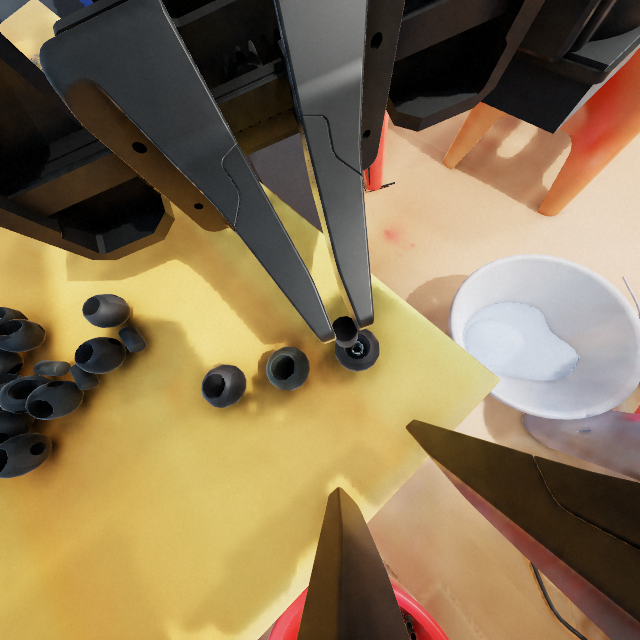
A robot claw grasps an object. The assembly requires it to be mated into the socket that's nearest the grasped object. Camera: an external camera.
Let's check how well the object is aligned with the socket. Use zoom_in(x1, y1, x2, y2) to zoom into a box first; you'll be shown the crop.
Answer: zoom_in(300, 270, 400, 370)
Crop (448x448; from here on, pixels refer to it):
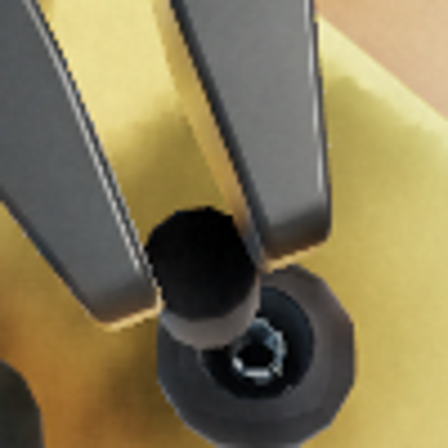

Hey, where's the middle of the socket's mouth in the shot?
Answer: (254, 341)

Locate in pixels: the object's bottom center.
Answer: (206, 299)

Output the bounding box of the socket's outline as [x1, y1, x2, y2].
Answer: [199, 287, 310, 396]

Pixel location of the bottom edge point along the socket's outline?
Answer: (256, 397)

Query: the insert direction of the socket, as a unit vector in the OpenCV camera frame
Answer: [0.16, 0.25, 0.96]

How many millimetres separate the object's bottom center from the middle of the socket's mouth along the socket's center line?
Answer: Can't tell exactly when looking along the axis: probably 2 to 13 mm. A look from the side would settle it.

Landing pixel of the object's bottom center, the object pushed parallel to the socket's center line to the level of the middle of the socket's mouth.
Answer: (211, 316)

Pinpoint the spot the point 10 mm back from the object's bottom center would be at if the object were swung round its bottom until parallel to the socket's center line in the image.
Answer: (200, 273)

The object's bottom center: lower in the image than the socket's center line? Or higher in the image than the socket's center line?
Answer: higher

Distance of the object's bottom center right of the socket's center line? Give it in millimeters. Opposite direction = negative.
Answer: -3.5

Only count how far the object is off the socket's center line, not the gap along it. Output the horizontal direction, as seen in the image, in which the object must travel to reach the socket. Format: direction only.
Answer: right
